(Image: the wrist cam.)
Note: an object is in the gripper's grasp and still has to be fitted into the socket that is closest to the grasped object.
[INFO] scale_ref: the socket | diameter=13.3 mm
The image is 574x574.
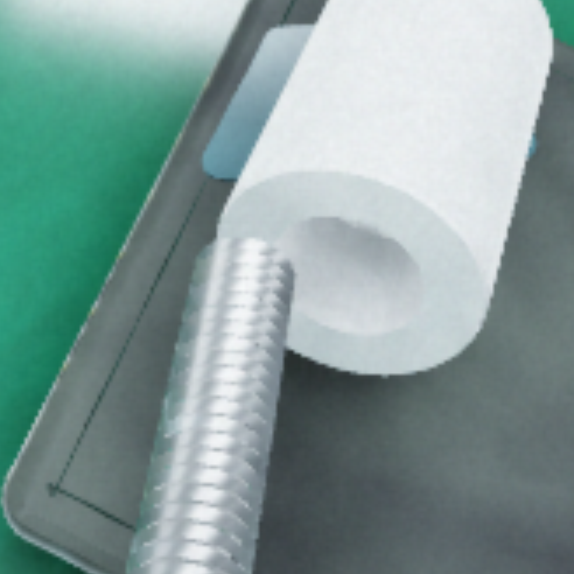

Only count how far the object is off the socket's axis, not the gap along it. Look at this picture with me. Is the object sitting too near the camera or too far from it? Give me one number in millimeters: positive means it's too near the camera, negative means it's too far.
+4.9 mm

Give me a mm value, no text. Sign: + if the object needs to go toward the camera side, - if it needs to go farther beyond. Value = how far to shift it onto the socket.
-4.9

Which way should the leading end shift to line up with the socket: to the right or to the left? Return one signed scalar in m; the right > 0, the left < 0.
0.0077

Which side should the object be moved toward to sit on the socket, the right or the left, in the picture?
right

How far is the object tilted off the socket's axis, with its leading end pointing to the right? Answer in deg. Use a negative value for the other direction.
-10.3

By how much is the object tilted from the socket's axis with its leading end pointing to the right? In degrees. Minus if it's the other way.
-10.3

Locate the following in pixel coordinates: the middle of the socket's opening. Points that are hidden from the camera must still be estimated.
[346, 277]

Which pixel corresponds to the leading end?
[244, 273]

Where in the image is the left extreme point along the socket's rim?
[272, 246]

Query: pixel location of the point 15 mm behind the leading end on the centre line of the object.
[215, 429]

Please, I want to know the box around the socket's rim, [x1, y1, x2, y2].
[270, 217, 425, 334]

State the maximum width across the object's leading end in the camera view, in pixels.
103

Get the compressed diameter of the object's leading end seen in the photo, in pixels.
69

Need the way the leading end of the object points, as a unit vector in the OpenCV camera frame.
[0.18, -0.63, 0.75]

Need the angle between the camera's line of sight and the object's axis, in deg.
47.4

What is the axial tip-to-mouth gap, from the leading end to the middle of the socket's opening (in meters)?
0.0087

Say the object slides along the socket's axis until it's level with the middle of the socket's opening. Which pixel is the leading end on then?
[276, 203]

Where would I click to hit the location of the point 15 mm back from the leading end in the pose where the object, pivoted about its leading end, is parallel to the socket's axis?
[179, 417]

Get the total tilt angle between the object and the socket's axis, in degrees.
10.3
